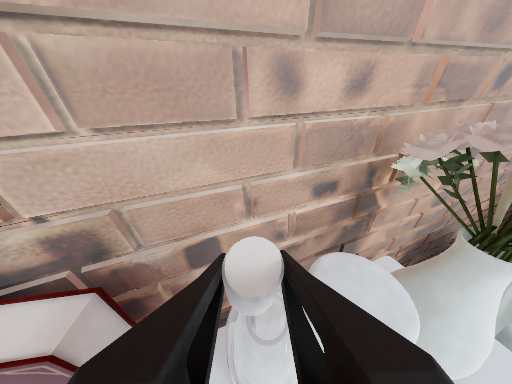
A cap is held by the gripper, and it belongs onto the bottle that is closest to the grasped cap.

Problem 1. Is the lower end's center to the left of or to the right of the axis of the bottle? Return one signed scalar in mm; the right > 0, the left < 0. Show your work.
Lower end at (252, 281), bottle at (267, 298)
Gap along the axis ≈ 23.6 mm
Pushed straight on, it lands at (253, 299)
Its miss has a component of 13.2 px to the left
Scale that way ≈ 1.31 px/mm
Offset = 13.2 / 1.31 = 10.1 mm
So: -10.1

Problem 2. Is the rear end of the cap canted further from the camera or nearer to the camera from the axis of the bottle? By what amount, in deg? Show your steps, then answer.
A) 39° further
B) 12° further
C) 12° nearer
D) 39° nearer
If it were straight, the cap would be seen about 30° from end-on
It's seen about 18° from end-on
Its rear end leans 30 - 18 = 12° nearer to the camera, so its lower end points further from the camera
So: C

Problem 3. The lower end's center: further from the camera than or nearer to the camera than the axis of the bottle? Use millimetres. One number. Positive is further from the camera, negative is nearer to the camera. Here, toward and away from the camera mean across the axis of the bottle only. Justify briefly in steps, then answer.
Lower end at (252, 281), bottle at (267, 298)
Gap along the axis ≈ 23.6 mm
Pushed straight on, it lands at (253, 299)
Its miss has a component of 0.5 px further from the camera
Scale that way ≈ 1.43 px/mm
Offset = 0.5 / 1.43 = 0.3 mm
So: 0.3

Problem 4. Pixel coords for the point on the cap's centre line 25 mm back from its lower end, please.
(253, 266)
